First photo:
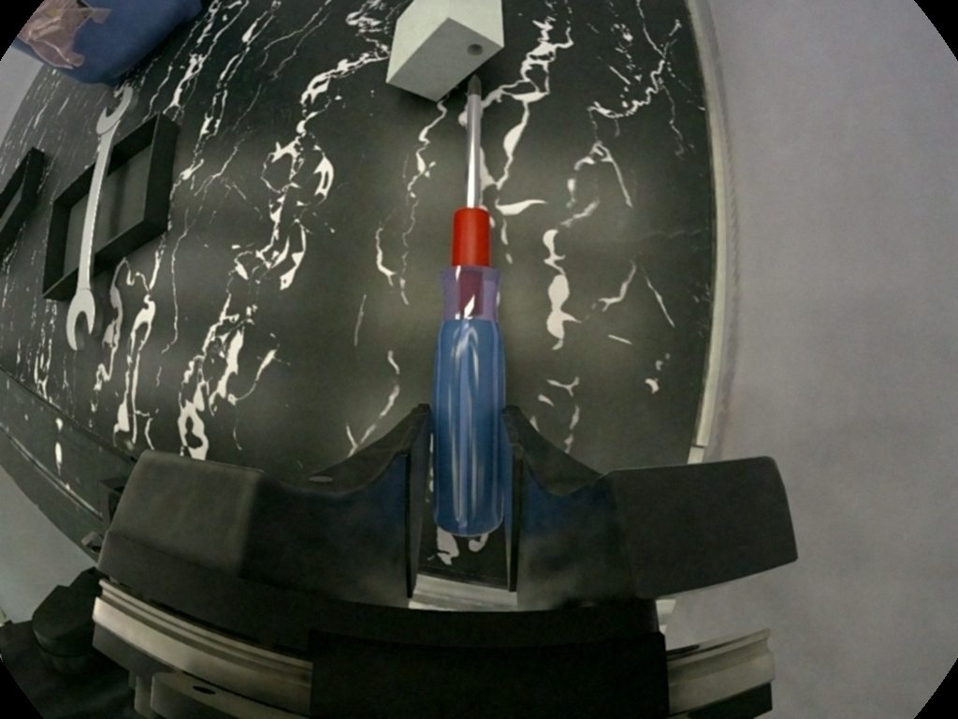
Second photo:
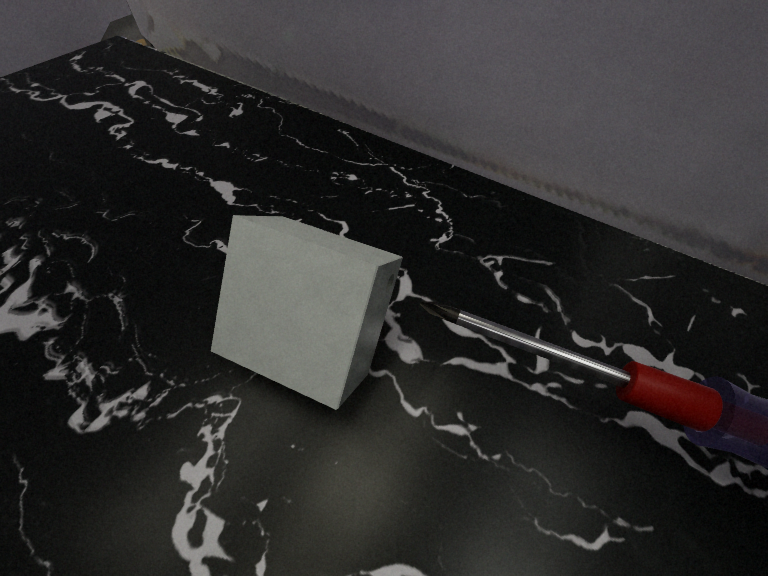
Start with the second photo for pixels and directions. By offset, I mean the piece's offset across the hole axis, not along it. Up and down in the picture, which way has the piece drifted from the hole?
Down

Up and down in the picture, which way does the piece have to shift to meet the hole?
Up

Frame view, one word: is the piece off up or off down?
down

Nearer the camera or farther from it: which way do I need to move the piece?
Nearer the camera.
